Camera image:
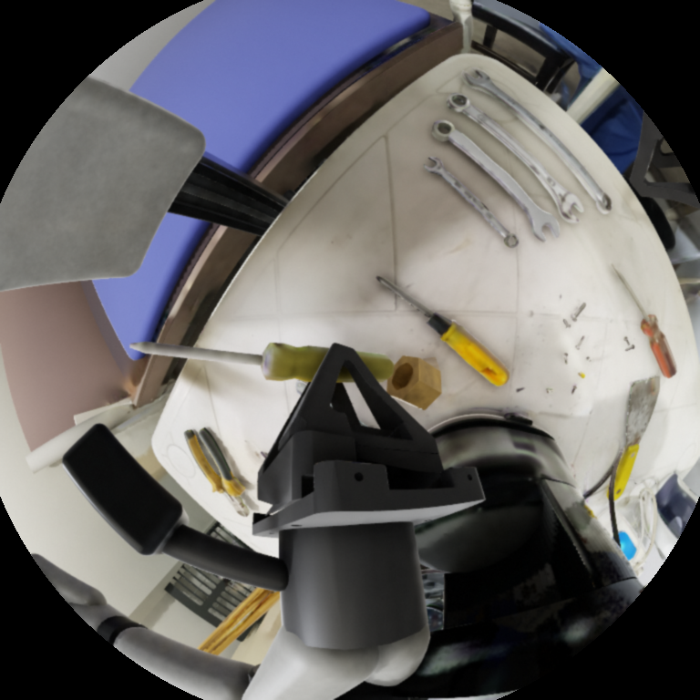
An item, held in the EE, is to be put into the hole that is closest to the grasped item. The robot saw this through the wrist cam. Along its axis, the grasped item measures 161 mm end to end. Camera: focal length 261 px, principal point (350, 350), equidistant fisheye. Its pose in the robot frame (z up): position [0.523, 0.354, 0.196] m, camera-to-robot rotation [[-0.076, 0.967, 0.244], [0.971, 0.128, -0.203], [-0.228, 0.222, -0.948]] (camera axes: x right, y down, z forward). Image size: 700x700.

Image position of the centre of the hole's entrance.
(402, 376)
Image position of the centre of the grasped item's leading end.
(388, 368)
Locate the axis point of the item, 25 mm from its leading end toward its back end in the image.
(360, 366)
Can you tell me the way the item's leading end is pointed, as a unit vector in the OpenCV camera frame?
[0.82, 0.09, 0.56]
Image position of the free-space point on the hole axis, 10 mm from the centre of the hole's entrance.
(392, 371)
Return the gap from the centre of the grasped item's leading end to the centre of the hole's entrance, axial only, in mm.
14
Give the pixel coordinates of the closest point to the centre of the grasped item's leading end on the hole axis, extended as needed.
(388, 368)
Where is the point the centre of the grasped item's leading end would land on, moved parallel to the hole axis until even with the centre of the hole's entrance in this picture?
(402, 376)
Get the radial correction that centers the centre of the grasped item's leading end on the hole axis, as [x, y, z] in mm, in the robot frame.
[0.0, 0.0, 0.1]
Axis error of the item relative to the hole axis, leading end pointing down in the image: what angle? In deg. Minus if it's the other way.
-18
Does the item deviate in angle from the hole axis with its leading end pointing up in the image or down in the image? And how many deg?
18° up
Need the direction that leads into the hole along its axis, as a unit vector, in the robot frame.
[0.46, 0.73, -0.51]
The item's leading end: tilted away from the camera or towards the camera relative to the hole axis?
Away
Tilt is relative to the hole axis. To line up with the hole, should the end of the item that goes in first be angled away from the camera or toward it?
toward
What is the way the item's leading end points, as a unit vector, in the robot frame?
[0.16, 0.70, -0.70]
